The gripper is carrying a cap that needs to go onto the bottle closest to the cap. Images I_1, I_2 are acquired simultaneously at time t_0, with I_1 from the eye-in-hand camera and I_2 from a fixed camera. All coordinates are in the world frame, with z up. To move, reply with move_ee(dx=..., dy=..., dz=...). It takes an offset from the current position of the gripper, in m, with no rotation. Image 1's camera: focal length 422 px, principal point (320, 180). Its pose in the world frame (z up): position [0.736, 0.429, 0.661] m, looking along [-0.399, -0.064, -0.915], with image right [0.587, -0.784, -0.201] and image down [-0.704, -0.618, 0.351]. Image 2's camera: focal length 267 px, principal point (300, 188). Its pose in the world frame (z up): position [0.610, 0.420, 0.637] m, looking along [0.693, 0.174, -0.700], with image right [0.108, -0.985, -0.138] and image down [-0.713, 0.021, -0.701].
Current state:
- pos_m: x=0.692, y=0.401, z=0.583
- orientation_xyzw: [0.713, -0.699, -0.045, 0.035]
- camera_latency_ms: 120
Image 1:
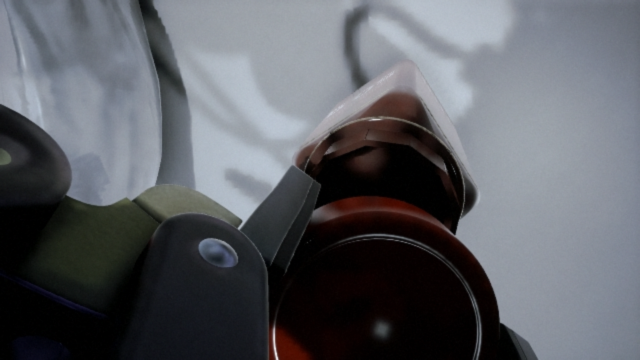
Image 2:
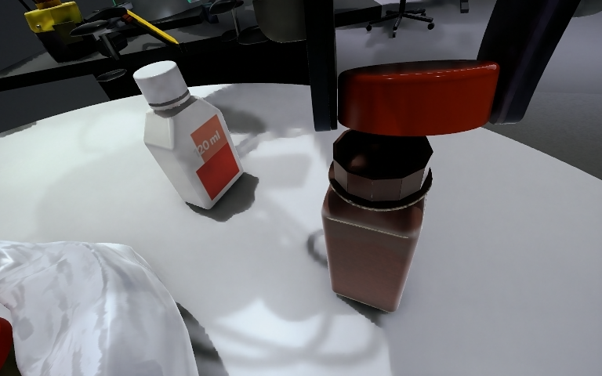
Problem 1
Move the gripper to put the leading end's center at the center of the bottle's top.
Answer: move_ee(dx=0.008, dy=0.006, dz=-0.018)
